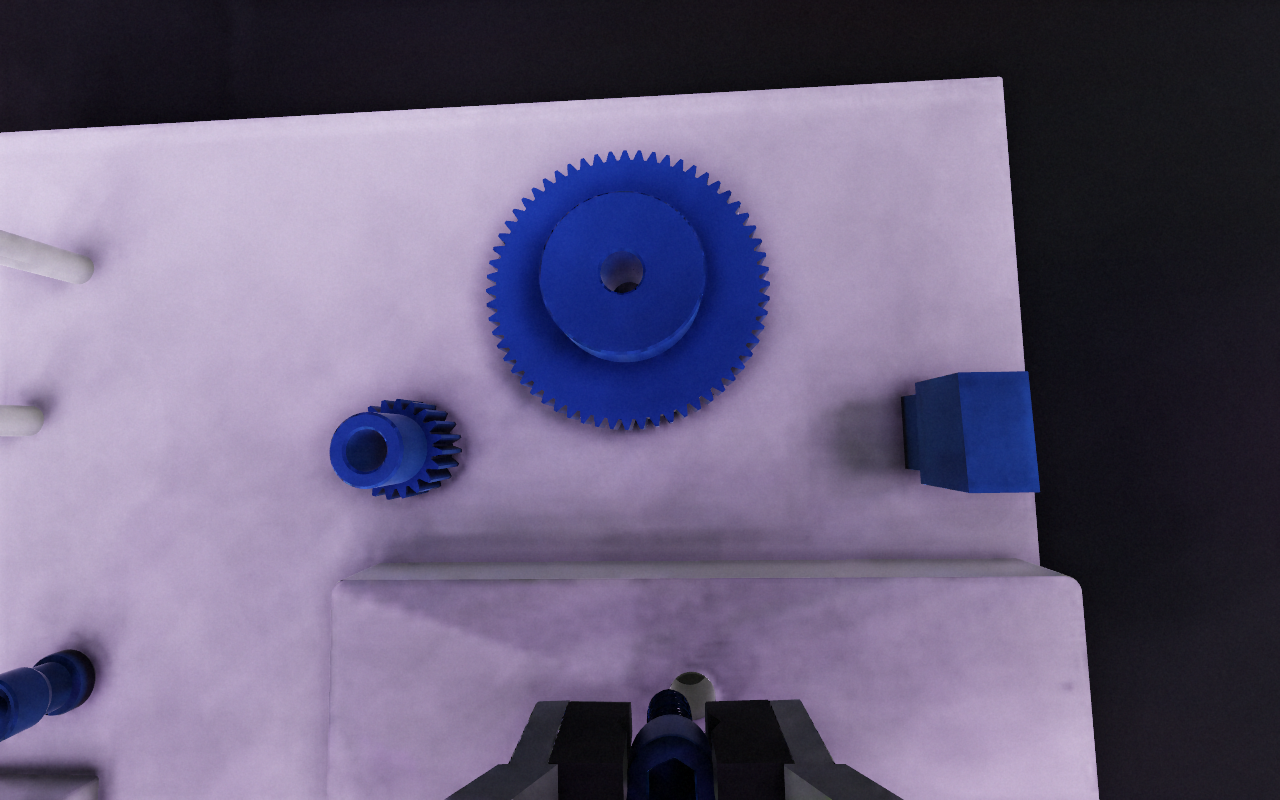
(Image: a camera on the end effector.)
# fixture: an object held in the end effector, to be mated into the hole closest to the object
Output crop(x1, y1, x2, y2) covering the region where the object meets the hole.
crop(570, 600, 770, 800)
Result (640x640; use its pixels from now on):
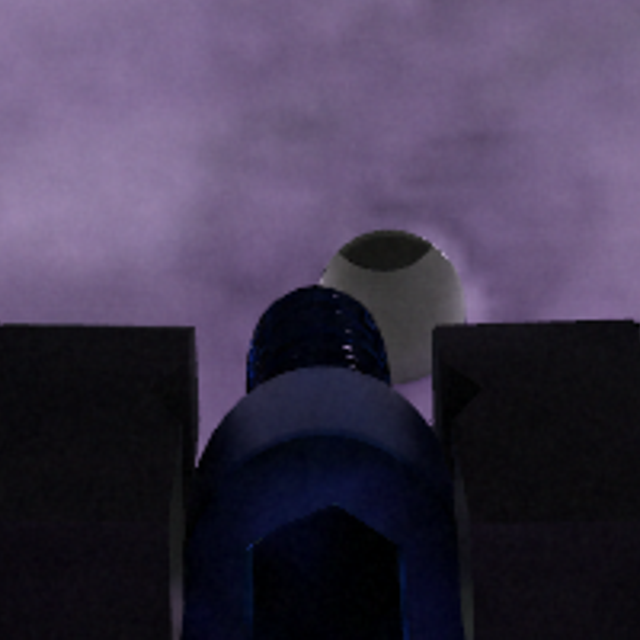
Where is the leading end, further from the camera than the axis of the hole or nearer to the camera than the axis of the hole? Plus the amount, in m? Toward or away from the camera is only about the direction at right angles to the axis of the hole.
Further, 0.0002 m
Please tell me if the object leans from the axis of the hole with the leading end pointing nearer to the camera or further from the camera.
Further
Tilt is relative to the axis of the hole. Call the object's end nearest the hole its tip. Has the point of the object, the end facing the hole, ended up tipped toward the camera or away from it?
Away from it
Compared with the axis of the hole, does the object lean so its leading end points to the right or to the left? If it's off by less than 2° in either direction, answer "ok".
ok
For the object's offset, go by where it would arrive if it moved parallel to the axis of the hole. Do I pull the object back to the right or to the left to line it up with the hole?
right
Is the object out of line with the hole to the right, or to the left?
left
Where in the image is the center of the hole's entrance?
(391, 307)
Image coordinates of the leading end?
(317, 359)
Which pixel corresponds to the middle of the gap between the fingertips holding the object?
(317, 453)
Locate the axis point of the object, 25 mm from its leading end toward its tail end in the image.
(322, 582)
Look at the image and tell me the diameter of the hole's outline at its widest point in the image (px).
152 px
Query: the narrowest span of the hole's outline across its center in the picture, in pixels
143 px
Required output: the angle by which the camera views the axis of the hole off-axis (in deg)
27.0°
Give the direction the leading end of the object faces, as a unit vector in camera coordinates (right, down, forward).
[0.05, 0.23, 0.97]
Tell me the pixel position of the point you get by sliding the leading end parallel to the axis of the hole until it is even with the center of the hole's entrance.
(316, 313)
